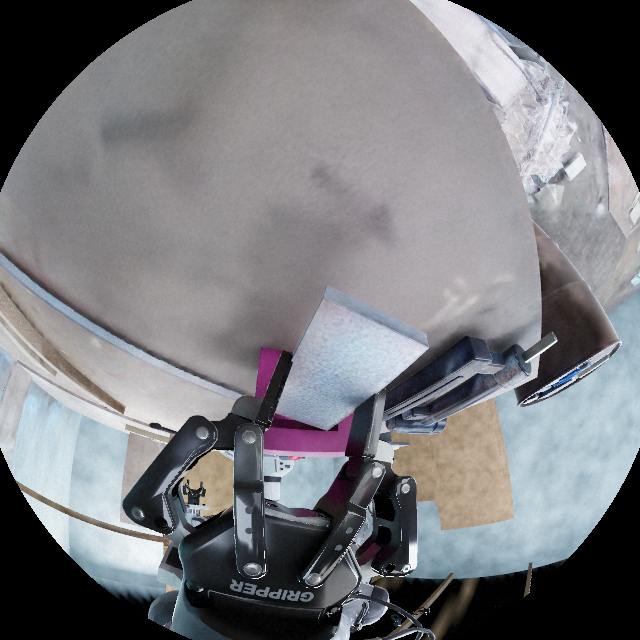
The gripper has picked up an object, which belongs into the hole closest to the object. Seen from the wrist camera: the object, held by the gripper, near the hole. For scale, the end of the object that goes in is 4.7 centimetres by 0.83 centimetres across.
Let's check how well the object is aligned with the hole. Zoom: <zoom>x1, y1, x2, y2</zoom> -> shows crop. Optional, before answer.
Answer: <zoom>240, 270, 430, 460</zoom>
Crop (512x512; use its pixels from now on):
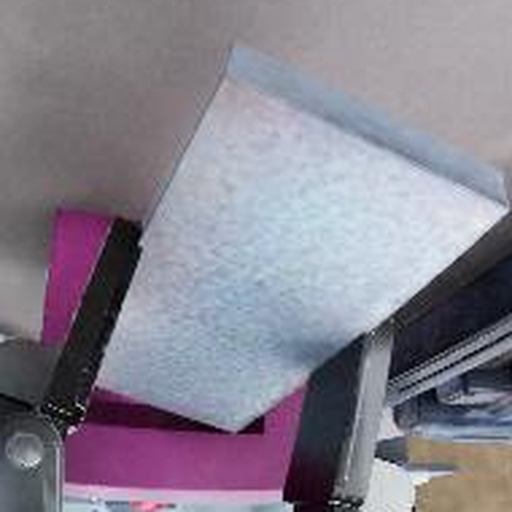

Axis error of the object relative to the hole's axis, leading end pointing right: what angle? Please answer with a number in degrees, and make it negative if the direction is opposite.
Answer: -4.8

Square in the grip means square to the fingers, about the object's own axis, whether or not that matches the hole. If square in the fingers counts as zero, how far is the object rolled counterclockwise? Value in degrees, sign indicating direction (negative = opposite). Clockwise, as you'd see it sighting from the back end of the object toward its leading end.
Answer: -0.3

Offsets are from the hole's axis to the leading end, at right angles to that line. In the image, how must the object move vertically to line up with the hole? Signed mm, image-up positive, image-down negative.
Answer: -1.6 mm

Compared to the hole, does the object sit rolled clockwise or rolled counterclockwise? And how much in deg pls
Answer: 14.2° clockwise

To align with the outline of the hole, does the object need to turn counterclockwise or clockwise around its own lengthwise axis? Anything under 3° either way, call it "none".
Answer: Counterclockwise

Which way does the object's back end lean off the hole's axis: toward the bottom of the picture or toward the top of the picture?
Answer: Up

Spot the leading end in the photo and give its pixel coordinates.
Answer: [158, 394]

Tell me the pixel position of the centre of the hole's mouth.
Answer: [174, 407]

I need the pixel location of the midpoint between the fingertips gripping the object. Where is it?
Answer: [245, 277]

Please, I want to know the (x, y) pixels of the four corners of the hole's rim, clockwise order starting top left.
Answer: [81, 374], [263, 388], [265, 434], [78, 422]

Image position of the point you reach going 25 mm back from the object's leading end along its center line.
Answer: [189, 360]

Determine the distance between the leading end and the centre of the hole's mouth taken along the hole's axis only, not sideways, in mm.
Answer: 6.9

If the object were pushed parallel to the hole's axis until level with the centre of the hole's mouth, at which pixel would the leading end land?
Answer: [153, 399]
